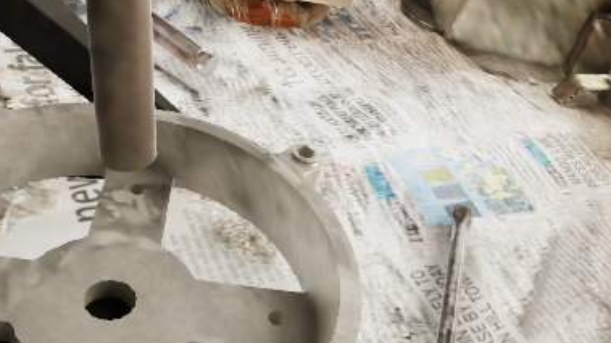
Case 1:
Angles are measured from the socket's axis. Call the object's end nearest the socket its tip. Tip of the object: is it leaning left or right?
Right.
